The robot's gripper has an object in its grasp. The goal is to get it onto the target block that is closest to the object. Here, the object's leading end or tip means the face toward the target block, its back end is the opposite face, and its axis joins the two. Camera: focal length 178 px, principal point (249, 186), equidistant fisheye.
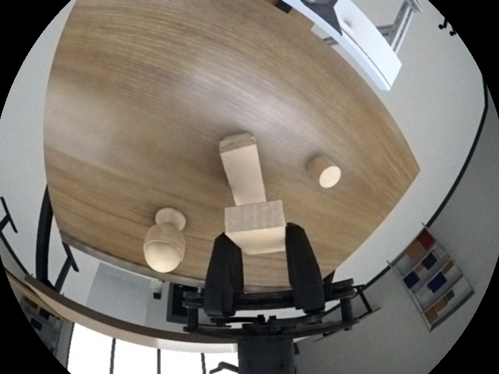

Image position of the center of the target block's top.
(245, 180)

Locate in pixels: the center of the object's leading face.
(259, 223)

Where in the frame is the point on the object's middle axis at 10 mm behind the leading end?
(261, 237)

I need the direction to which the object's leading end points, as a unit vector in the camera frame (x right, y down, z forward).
[-0.06, -0.84, 0.53]

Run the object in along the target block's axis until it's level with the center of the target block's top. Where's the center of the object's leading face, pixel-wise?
(248, 184)

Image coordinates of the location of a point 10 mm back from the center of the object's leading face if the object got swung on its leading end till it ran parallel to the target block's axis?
(263, 234)

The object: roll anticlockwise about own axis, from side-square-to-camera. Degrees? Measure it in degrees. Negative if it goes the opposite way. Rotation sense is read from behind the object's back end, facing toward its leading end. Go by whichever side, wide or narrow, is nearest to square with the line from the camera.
+6

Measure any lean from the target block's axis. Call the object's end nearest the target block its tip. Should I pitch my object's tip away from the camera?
Yes.

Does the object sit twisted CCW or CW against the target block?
It sits twisted 3° CCW.

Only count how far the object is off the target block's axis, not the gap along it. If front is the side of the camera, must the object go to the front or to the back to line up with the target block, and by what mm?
To the front, 5.1 mm.

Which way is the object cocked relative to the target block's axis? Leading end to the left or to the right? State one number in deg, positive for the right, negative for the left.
+11
